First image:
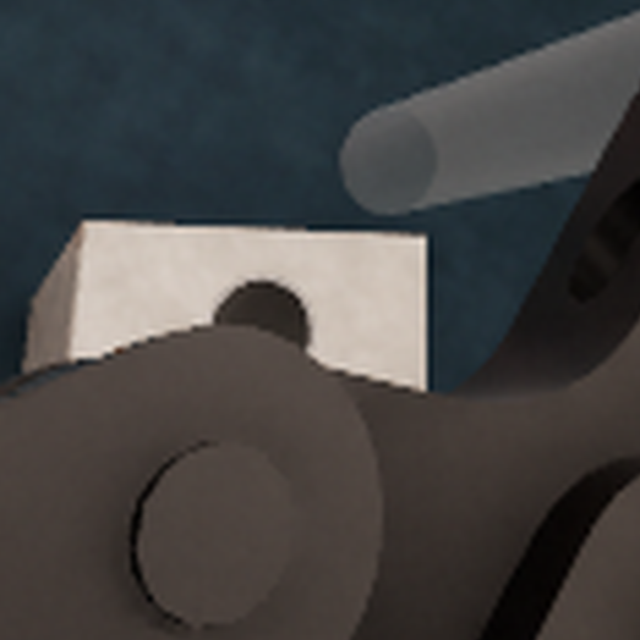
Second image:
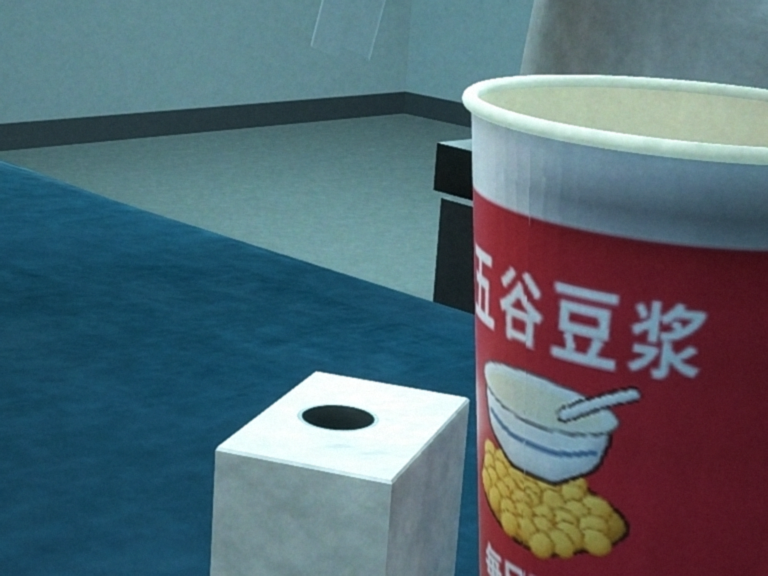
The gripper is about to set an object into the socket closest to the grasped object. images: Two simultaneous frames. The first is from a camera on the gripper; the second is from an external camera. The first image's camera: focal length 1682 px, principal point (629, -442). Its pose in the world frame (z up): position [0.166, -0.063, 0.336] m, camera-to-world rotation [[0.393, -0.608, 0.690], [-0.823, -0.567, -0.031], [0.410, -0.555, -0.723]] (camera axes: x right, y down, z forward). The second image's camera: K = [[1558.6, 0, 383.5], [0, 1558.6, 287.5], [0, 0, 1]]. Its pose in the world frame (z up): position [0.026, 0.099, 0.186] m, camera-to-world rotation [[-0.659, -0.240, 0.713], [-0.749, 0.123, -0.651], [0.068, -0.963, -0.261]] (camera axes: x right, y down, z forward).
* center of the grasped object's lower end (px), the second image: (340, 52)
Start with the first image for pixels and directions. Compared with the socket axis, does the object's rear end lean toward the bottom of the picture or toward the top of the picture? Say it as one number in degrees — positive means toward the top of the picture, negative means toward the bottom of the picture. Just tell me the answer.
-11
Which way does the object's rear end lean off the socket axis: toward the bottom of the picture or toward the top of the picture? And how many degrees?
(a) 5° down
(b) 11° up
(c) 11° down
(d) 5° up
c
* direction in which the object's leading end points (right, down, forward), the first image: [-0.44, 0.38, 0.81]
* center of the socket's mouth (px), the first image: (260, 334)
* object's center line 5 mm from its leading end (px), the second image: (347, 25)
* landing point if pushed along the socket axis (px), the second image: (317, 421)
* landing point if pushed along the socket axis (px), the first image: (234, 312)
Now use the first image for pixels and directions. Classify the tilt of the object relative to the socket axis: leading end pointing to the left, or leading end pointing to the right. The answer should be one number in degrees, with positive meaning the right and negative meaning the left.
-2
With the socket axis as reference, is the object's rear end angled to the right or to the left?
right
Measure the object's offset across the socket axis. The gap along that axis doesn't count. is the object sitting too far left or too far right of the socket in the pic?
too far left
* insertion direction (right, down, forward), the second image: [-0.07, 0.96, 0.26]
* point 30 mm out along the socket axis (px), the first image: (319, 281)
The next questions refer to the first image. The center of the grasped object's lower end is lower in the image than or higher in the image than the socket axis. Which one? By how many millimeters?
2 mm higher
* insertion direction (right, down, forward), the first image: [-0.41, 0.56, 0.72]
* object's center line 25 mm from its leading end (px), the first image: (470, 137)
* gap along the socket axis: 71 mm
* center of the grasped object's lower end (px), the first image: (389, 160)
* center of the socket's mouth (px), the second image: (338, 417)
